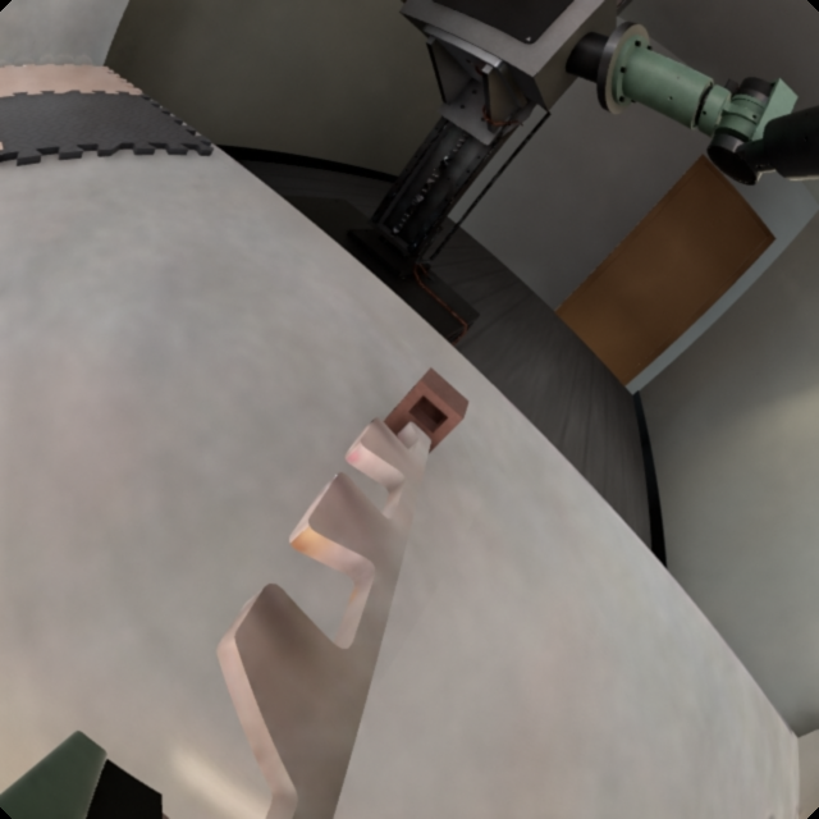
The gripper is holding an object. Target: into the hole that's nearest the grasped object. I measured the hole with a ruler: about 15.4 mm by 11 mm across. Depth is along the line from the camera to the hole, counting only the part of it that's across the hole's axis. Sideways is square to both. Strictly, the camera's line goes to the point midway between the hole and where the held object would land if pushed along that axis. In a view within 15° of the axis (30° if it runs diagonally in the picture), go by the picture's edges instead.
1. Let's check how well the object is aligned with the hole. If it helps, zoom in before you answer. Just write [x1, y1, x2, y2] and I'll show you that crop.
[360, 360, 500, 500]
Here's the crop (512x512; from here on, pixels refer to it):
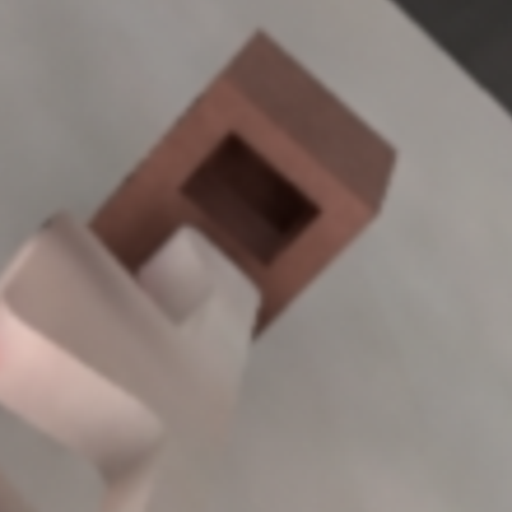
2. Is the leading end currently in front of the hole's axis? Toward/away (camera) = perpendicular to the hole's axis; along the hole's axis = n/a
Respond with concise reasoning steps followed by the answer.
Leading end at (200,278), hole at (249,200)
Gap along the axis ≈ 6.5 mm
Pushed straight in, it lands at (211,259)
Its miss has a component of 70.8 px away from the viewer
Scale that way ≈ 7.25 px/mm
Offset = 70.8 / 7.25 = 9.8 mm
So: No
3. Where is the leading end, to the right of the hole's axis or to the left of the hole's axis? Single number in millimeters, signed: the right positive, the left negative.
-0.3
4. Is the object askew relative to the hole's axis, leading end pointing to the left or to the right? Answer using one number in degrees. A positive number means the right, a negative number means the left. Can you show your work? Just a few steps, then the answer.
Leading end at (200,278)
30 mm back along its center line: (164,385)
If it were straight, that would be at (138,381)
The difference has a component of 24.0 px to the right
At about 9.5 px/mm, that's 24.0 / 9.5 = 2.5 mm
Its back end leans asin(2.5 / 30) = 5° that way, so its leading end points to the left
So: -5
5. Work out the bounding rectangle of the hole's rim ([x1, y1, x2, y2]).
[176, 128, 323, 269]
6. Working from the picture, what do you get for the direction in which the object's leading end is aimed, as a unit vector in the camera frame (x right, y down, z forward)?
[0.14, -0.31, 0.94]
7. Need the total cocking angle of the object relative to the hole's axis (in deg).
5
